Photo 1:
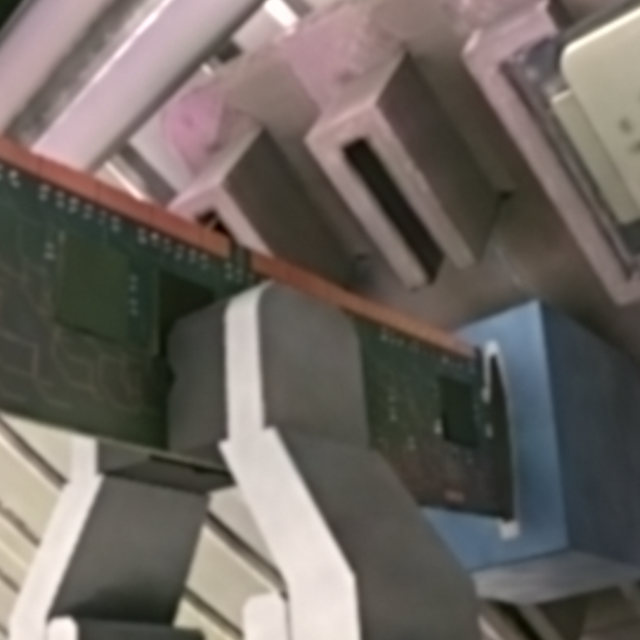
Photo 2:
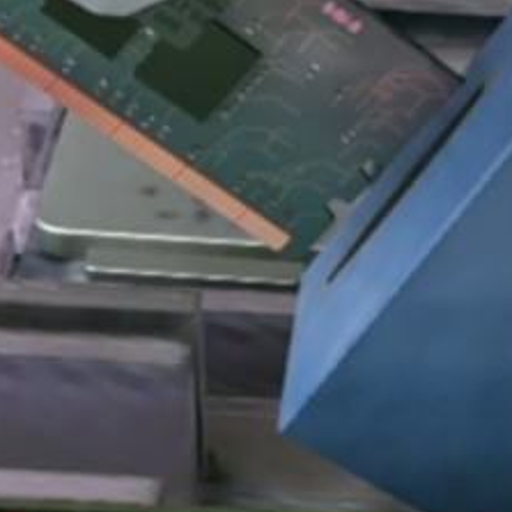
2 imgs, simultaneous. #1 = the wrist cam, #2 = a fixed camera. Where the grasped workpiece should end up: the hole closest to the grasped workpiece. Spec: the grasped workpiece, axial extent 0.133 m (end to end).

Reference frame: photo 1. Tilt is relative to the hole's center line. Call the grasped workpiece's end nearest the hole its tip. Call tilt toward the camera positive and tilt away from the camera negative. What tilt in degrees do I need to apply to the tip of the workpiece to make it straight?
+3°
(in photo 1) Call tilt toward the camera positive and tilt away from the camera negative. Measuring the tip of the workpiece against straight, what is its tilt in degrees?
-3°
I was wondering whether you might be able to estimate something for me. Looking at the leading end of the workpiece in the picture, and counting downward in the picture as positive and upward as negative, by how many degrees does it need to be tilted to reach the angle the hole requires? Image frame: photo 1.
+4°
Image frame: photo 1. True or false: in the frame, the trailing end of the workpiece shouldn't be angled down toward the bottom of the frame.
True
